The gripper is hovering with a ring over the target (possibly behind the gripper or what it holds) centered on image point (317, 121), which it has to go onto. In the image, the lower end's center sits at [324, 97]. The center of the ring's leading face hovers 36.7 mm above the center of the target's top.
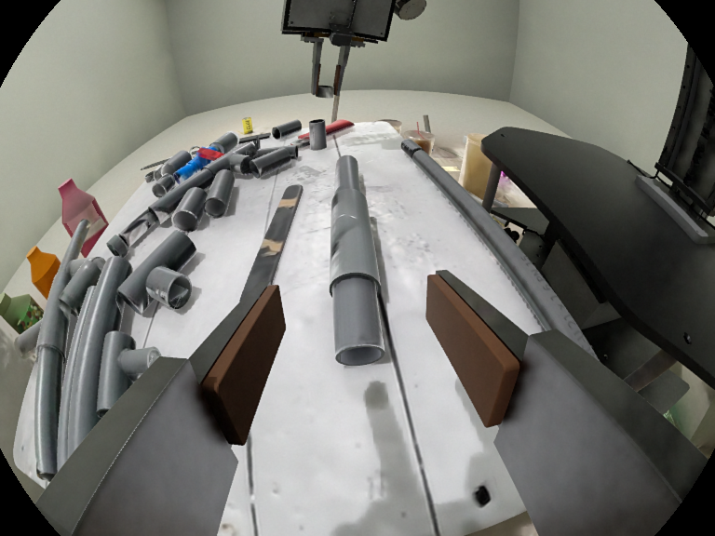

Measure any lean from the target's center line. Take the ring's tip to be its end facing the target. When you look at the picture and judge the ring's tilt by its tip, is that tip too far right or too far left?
The tip is too far left.
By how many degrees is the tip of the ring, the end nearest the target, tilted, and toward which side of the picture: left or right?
10.1° to the left
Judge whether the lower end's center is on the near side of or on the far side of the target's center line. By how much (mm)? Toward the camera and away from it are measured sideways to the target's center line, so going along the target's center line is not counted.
Hard to tell from this view: probably between 13 mm to the near side and 14 mm to the far side. A closer look or another angle would help.
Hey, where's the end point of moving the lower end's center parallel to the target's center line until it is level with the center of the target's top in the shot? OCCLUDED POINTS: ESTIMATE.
[326, 119]
